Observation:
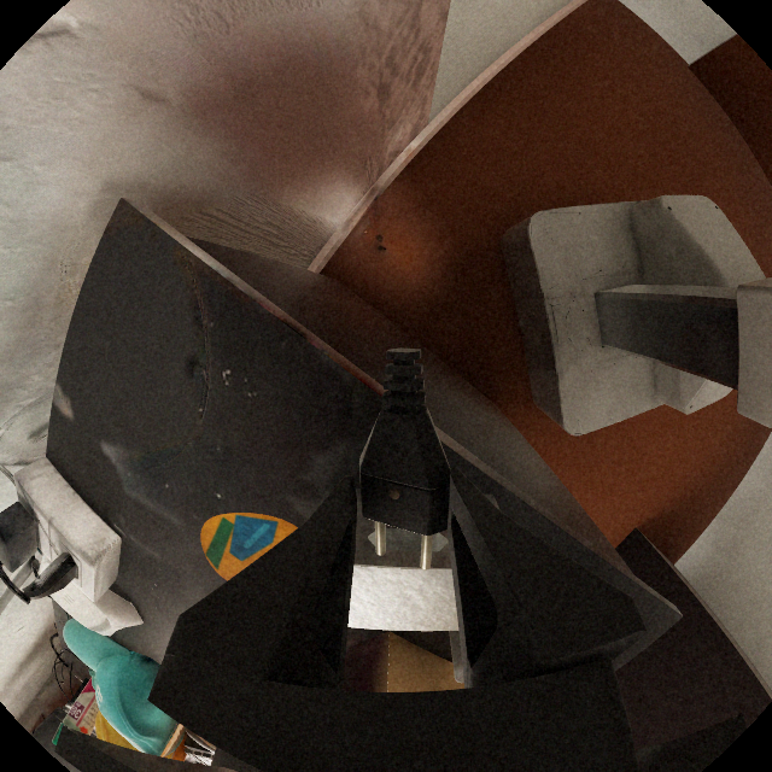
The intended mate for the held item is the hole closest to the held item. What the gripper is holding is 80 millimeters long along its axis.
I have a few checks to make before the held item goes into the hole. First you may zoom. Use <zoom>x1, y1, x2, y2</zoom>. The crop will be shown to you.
<zoom>60, 332, 500, 772</zoom>
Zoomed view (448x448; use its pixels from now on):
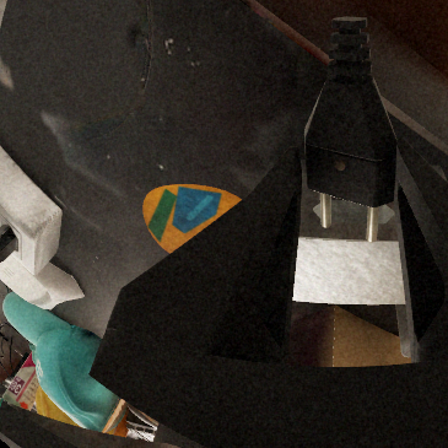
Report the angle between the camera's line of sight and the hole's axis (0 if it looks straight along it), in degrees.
50
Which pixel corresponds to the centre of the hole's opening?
(354, 211)
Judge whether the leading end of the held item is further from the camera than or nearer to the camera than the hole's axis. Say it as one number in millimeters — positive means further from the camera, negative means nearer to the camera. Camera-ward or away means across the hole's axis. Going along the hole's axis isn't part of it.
-18
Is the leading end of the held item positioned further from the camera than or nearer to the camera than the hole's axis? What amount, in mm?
18 mm nearer
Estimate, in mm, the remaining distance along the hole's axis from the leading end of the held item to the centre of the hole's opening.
3 mm
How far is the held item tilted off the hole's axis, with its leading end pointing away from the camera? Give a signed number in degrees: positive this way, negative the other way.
-1
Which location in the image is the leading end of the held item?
(348, 234)
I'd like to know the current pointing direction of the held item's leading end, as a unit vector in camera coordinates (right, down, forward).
[0.01, 0.97, 0.22]
